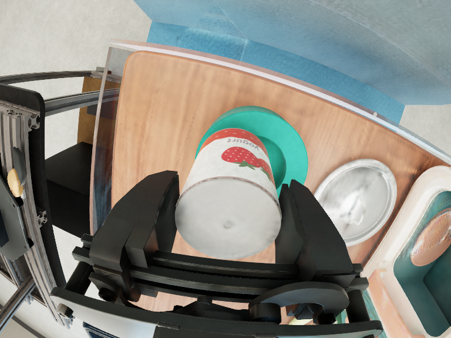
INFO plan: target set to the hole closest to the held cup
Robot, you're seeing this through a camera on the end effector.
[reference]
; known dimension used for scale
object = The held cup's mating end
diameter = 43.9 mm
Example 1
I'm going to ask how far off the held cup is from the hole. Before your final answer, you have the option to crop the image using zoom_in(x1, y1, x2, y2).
zoom_in(150, 80, 320, 250)
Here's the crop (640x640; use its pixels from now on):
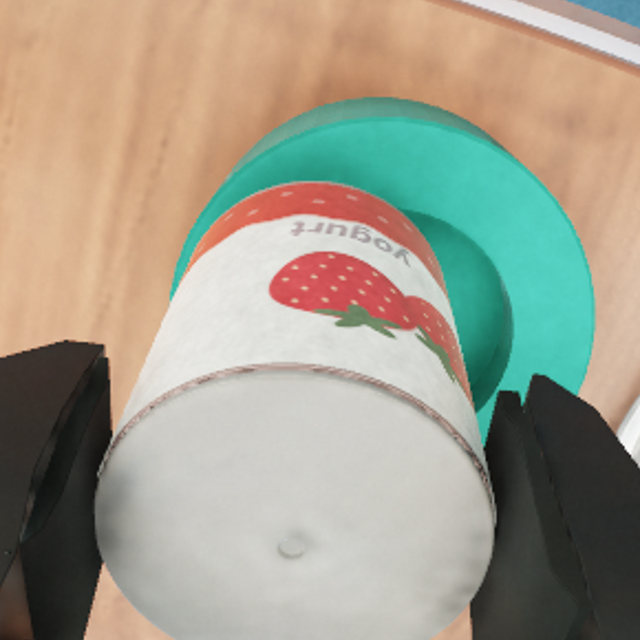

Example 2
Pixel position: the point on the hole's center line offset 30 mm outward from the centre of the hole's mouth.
(391, 412)

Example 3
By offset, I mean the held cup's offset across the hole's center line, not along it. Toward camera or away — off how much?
8.3 mm toward the camera.

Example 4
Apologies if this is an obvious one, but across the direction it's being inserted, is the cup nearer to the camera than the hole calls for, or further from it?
nearer

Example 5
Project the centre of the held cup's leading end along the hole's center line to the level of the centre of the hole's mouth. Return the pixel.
(316, 292)

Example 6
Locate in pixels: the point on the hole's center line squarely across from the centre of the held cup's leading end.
(385, 349)

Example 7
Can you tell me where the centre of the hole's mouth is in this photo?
(383, 336)

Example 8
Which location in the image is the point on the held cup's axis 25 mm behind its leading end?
(307, 380)

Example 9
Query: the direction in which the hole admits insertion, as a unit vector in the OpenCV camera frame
[0.07, -0.37, 0.93]

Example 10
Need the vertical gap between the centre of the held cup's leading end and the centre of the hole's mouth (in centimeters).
0.57

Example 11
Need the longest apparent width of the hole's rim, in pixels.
261

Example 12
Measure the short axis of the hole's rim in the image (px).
242

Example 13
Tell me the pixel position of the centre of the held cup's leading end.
(314, 303)

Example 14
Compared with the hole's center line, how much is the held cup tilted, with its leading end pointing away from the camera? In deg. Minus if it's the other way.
-7

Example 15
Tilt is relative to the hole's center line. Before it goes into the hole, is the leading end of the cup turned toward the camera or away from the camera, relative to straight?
toward

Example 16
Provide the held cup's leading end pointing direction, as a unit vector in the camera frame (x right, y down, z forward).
[0.07, -0.47, 0.88]

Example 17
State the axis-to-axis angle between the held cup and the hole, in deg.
7
